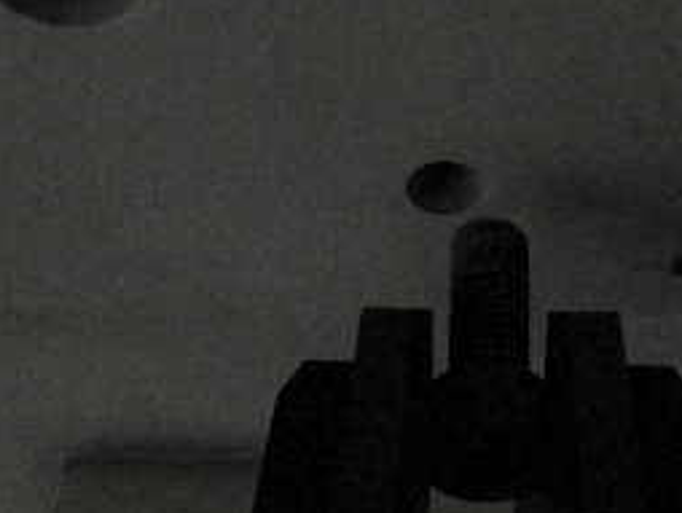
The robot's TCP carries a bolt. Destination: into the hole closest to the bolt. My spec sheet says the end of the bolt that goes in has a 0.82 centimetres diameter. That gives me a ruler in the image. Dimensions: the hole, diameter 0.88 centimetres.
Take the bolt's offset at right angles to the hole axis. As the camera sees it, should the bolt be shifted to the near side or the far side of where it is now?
the far side

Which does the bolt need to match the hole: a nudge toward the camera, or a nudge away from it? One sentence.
It needs a nudge away from the camera.

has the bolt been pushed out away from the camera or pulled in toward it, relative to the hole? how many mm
pulled in toward the camera, 3.4 mm

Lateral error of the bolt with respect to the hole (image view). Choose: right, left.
Right

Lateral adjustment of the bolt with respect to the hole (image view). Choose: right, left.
Left
